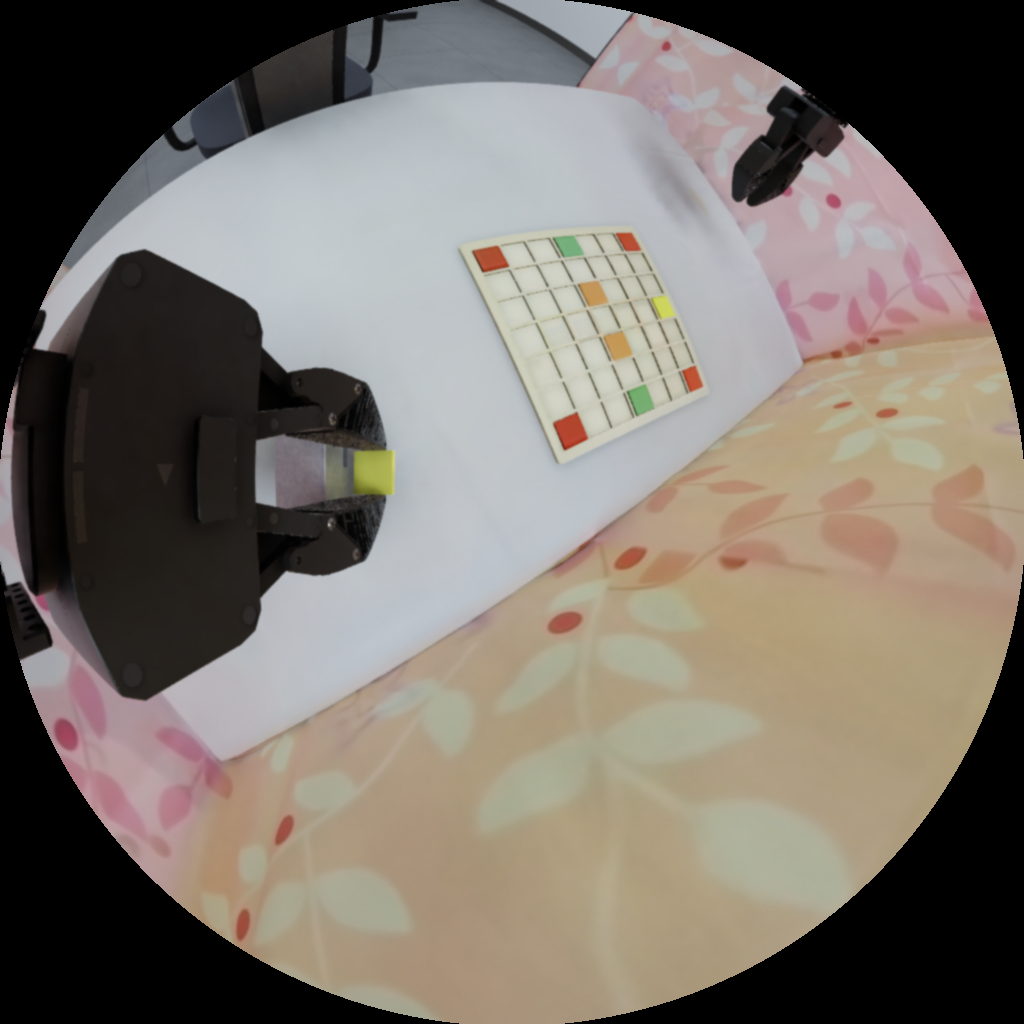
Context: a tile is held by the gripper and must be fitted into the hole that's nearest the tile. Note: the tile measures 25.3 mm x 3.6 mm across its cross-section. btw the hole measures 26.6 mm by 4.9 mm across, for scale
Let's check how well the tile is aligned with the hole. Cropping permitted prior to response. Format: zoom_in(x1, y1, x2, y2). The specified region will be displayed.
zoom_in(290, 390, 440, 540)
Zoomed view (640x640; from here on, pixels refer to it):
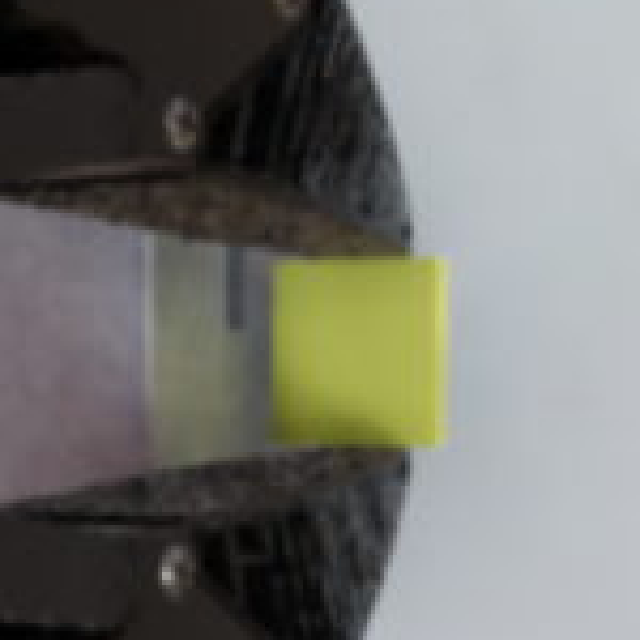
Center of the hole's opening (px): (236, 232)
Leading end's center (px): (279, 353)
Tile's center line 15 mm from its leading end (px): (373, 352)
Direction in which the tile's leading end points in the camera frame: [-1.00, -0.03, 0.08]
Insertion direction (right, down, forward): [-1.00, -0.01, 0.06]
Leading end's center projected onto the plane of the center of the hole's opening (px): (254, 353)
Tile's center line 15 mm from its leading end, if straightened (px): (373, 350)
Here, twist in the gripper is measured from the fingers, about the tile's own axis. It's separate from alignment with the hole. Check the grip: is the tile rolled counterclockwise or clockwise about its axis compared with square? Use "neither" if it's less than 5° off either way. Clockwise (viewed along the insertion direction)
neither
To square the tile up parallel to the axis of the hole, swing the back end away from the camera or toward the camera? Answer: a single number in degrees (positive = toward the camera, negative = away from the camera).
-1.0
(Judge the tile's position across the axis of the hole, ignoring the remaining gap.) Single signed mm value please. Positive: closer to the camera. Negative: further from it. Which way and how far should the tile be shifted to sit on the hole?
4.3
